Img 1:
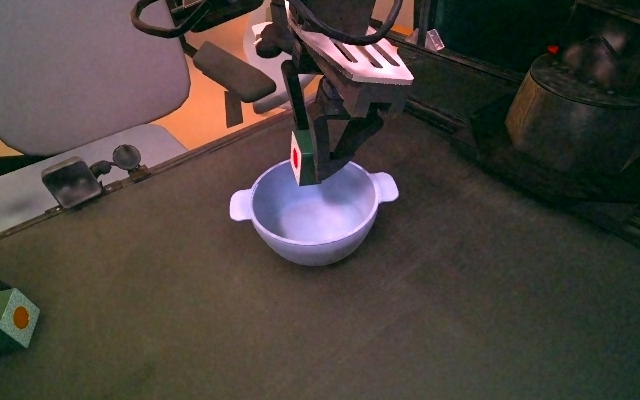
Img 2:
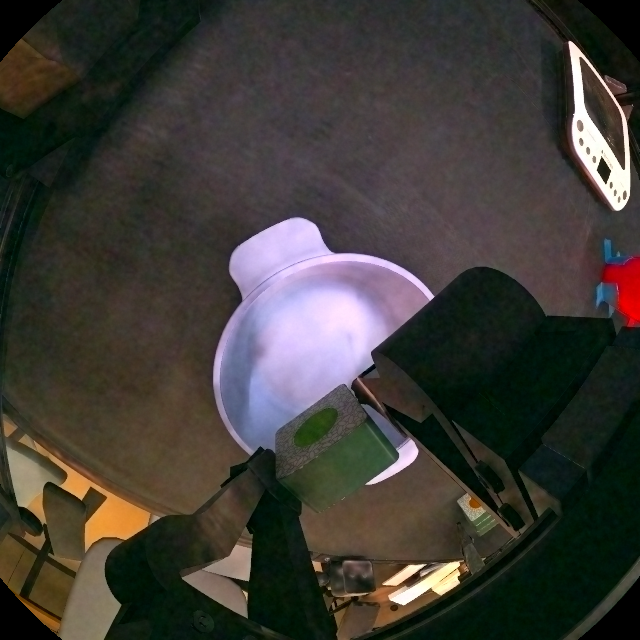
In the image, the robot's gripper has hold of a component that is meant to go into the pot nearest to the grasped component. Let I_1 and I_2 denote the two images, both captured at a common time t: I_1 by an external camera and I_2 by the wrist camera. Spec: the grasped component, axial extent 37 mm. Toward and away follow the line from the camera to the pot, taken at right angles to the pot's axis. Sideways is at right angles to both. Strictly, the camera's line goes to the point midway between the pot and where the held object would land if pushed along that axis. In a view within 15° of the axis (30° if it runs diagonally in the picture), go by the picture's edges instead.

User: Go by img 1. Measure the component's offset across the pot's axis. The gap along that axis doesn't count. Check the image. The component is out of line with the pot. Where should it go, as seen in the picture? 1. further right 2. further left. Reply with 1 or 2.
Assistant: 1
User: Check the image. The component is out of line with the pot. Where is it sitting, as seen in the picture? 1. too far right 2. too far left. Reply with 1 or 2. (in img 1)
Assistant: 2
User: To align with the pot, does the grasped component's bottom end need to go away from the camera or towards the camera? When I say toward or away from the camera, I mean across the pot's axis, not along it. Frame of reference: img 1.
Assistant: Towards
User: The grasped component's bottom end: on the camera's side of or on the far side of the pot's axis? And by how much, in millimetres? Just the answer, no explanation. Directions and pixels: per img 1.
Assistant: Far side, 16.0 mm
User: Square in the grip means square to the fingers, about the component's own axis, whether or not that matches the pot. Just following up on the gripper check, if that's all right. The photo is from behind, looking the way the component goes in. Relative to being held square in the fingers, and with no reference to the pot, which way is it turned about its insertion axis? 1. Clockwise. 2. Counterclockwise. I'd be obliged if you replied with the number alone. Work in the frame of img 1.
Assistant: 1
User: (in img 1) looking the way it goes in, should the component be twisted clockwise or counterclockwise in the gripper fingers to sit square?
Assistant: counterclockwise
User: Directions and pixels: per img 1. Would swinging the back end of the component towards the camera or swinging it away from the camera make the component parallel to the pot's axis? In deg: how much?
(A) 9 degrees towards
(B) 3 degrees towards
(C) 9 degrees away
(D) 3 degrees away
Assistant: D
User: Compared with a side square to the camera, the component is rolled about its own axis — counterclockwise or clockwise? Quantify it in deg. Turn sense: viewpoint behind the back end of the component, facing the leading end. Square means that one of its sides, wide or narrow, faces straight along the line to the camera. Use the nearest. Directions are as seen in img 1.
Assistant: Counterclockwise, 17 degrees
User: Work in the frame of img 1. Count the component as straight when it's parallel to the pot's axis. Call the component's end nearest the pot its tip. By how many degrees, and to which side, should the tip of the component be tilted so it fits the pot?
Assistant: 9° to the right
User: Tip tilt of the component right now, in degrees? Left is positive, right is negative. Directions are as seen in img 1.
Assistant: +9°
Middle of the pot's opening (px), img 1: (312, 194)
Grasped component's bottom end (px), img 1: (305, 173)
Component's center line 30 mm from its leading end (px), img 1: (307, 147)
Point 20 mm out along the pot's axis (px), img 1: (311, 177)
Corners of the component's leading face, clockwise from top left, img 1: (290, 162), (311, 160), (321, 185), (298, 187)
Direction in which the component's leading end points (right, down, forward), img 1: [-0.10, 0.70, 0.70]
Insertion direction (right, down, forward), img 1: [0.06, 0.73, 0.68]
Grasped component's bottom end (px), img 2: (323, 424)
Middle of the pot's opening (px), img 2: (344, 386)
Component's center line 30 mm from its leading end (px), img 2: (336, 460)
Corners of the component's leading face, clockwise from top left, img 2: (275, 430), (342, 382), (368, 416), (305, 461)
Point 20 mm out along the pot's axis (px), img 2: (356, 408)
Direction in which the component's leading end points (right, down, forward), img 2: [-0.14, -0.09, 0.99]
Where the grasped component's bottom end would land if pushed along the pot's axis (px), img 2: (318, 409)
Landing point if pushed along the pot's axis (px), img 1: (306, 183)
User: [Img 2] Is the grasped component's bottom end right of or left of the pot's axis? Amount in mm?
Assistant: Left, 15.6 mm
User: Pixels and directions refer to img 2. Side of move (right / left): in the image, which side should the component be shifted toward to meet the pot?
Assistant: Right
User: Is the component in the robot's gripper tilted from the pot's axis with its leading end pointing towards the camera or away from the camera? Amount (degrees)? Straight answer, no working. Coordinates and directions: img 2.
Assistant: Away, 9 degrees
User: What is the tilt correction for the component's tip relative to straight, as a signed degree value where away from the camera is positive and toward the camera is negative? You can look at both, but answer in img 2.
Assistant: -9°
